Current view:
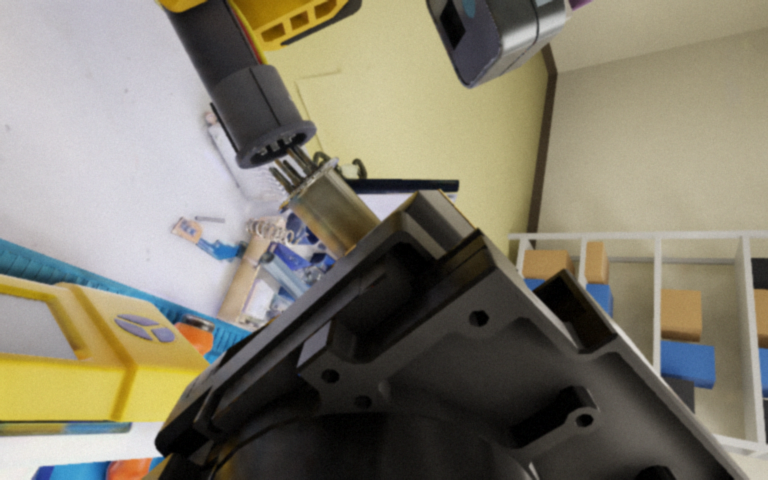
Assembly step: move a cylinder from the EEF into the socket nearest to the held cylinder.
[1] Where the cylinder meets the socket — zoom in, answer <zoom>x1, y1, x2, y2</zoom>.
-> <zoom>190, 130, 370, 310</zoom>
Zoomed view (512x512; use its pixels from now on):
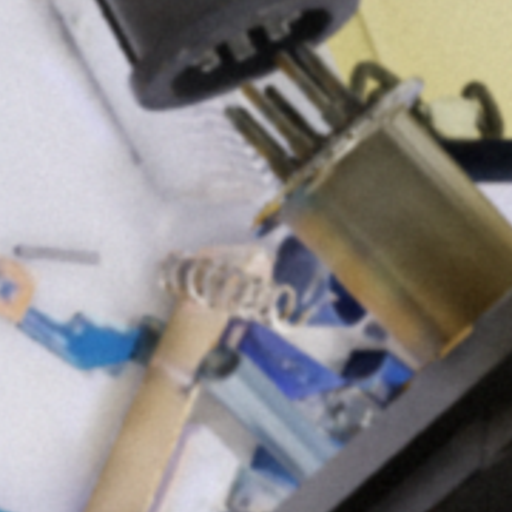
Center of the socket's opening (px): (252, 53)
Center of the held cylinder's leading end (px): (262, 77)
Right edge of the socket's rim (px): (331, 15)
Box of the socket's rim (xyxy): [170, 10, 330, 94]
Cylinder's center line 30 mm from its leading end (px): (429, 256)
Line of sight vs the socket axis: 77°
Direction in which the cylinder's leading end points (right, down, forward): [-0.67, -0.73, -0.12]
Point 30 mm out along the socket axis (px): (367, 273)
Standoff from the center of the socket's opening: 3 mm
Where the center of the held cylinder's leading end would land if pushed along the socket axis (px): (252, 58)
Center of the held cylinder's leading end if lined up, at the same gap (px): (262, 73)
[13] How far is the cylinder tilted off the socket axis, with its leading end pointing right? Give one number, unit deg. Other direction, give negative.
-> -16
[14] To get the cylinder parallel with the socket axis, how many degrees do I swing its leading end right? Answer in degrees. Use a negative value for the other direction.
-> 16
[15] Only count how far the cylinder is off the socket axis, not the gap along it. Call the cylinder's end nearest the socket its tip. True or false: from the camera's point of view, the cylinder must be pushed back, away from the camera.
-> False
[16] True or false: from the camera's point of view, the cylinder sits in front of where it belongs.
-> False
